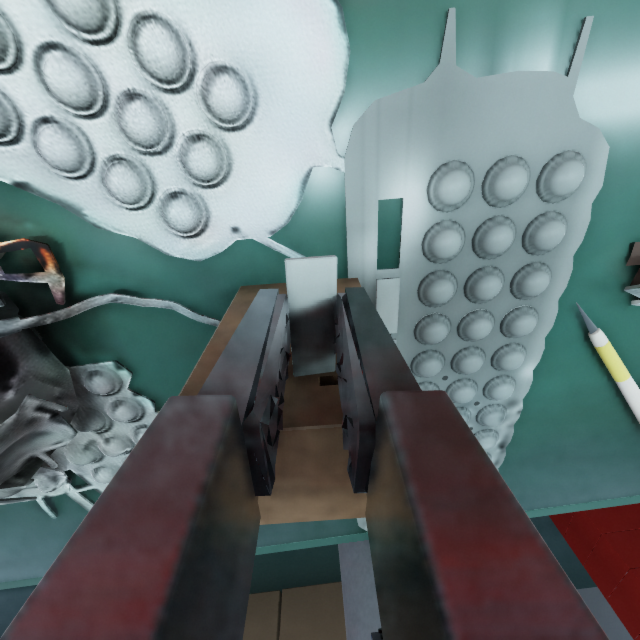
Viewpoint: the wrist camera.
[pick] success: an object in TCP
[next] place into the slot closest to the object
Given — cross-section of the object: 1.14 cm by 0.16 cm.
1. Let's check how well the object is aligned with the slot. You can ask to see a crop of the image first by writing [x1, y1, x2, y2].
[200, 230, 420, 450]
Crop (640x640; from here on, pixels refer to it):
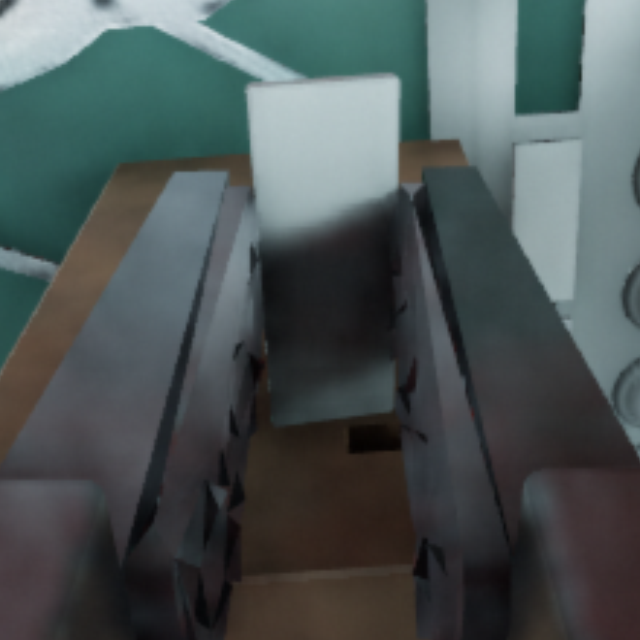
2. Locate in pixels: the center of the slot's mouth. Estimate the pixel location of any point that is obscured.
(419, 434)
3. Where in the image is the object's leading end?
(332, 415)
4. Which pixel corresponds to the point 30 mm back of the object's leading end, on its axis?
(324, 105)
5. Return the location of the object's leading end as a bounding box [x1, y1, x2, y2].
[271, 401, 394, 429]
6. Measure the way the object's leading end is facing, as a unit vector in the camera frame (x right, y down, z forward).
[0.01, 0.87, 0.50]
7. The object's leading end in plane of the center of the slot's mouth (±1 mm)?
Yes
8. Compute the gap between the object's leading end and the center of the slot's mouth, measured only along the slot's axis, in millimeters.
0 mm
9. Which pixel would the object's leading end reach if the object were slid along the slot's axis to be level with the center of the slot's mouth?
(333, 417)
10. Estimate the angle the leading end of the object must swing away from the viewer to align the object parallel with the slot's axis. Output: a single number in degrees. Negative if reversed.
-1.3
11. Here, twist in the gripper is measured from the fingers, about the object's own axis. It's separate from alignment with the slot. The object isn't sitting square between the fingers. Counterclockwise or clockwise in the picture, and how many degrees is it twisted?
Counterclockwise, 9.7°
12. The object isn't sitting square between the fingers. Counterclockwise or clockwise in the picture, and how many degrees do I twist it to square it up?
Clockwise, 9.7°
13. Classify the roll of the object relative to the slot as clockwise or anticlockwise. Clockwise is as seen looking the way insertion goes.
Anticlockwise
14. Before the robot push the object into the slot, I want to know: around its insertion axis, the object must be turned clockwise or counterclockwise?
Clockwise
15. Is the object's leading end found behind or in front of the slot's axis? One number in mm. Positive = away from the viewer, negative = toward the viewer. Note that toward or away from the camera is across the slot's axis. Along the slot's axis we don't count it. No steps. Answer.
3
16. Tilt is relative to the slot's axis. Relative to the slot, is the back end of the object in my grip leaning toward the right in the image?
Yes
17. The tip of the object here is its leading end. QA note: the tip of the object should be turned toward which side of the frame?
Right
